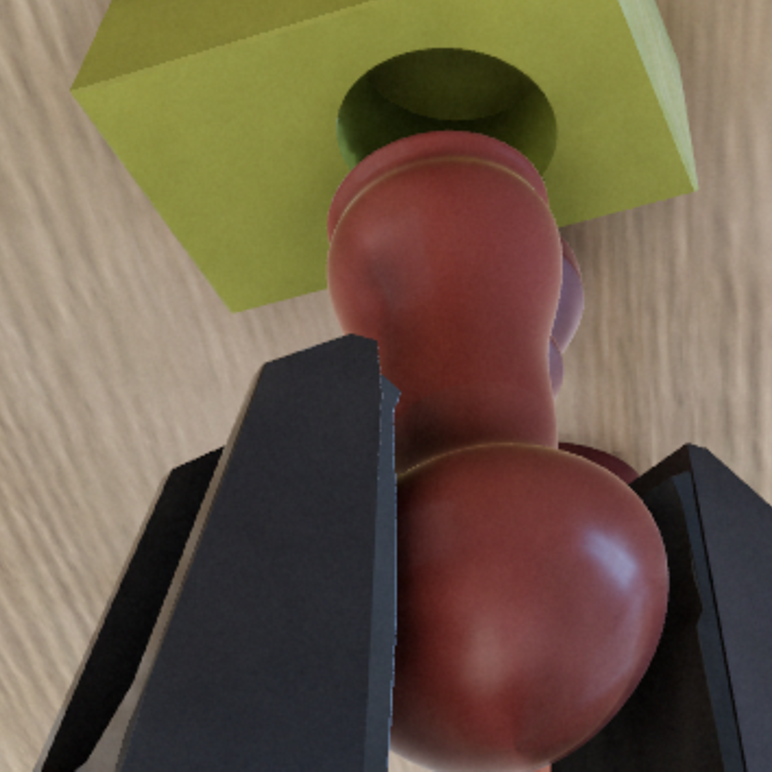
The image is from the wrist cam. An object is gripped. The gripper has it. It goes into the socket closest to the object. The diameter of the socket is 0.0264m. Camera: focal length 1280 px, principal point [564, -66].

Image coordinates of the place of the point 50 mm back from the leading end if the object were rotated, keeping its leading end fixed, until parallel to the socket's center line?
[401, 679]

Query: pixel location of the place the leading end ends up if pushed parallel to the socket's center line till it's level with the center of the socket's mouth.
[445, 134]

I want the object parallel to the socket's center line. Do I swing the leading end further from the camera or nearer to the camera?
nearer

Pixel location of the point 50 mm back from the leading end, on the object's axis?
[499, 642]

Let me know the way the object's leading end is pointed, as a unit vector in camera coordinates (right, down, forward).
[-0.18, -0.47, 0.86]

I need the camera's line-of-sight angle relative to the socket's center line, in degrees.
42°

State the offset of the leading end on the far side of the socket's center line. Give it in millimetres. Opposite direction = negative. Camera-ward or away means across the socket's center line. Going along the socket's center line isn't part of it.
0

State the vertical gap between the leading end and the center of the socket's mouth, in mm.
13 mm

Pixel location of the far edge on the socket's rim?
[441, 214]

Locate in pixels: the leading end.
[438, 215]

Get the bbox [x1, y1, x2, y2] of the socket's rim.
[336, 47, 557, 214]

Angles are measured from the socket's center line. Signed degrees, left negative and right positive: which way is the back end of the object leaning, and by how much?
+8°

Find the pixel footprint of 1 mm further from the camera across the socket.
6.3

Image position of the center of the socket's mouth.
[447, 134]
